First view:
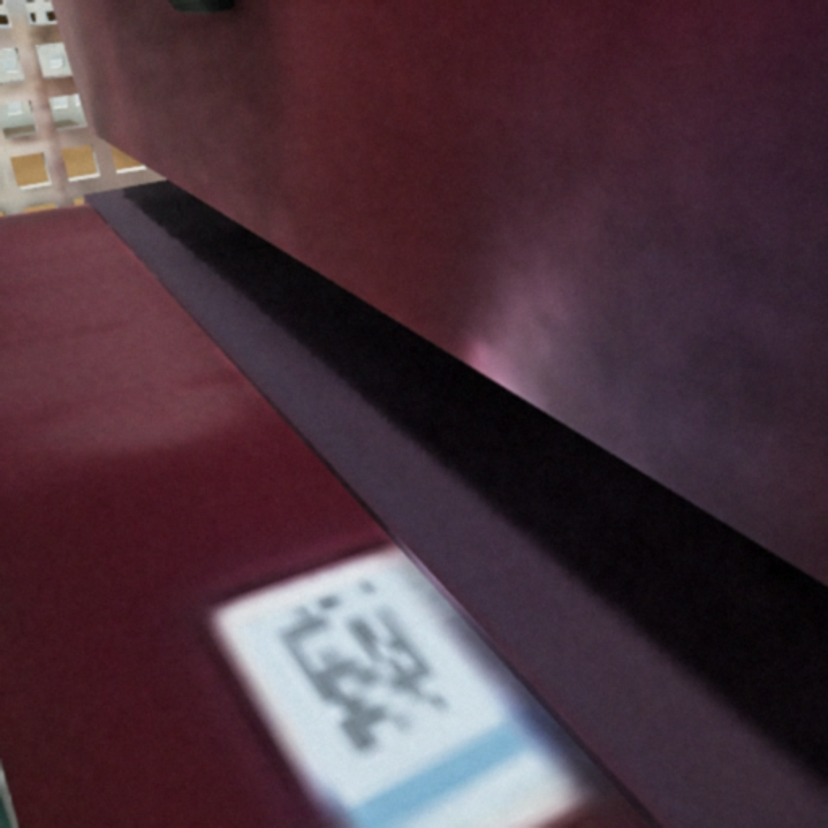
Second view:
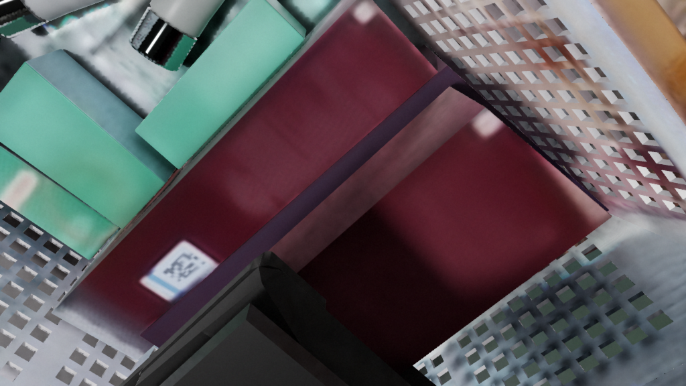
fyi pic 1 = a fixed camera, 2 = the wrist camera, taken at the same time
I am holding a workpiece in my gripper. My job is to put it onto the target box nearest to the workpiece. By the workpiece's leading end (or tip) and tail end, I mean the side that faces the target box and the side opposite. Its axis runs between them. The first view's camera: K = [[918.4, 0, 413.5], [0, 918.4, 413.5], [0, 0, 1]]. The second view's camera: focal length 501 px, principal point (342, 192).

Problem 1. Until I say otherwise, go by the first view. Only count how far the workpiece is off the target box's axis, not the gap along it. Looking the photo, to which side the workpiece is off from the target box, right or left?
Right
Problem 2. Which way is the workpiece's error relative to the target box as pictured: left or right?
Right
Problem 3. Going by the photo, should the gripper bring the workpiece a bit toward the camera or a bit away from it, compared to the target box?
A bit away from the camera, 2 mm.
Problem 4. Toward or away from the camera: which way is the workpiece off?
Toward the camera
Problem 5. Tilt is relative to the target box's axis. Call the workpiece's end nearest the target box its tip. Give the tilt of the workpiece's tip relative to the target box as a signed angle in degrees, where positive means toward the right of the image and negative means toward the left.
+7.0°
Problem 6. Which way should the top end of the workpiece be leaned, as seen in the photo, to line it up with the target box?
Right
